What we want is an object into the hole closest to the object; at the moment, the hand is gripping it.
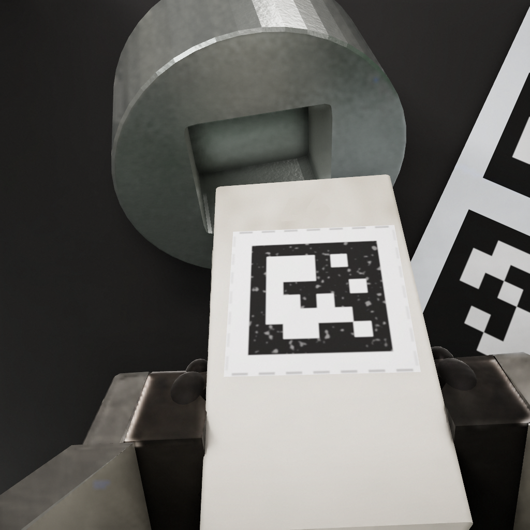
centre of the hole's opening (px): (263, 174)
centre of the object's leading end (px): (303, 235)
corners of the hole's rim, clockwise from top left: (182, 126), (332, 102), (330, 213), (205, 234)
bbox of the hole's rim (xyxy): [182, 102, 332, 234]
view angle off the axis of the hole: 39.2°
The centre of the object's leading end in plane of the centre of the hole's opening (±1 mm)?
no
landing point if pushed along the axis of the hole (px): (276, 145)
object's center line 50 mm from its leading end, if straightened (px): (384, 497)
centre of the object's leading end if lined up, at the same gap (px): (288, 265)
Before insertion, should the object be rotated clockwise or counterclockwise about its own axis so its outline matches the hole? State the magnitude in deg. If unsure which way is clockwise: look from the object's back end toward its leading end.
clockwise, 0.6°
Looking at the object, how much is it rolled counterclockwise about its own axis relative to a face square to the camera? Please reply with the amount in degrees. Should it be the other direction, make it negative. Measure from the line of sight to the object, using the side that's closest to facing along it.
-2.1
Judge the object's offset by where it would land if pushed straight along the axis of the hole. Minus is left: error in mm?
4.6 mm
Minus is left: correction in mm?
-4.6 mm
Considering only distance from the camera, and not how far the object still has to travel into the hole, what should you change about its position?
Move it farther from the camera
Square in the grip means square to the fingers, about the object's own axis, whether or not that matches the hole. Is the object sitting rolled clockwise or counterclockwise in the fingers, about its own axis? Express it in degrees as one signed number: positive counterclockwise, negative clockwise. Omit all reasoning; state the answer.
+0.3
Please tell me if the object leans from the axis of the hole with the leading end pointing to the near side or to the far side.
near side
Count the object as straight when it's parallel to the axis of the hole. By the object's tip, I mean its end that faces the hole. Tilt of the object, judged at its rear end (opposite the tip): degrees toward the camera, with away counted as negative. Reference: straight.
-2.0°
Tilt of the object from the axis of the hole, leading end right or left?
right
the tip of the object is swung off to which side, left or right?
right
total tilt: 9.2°
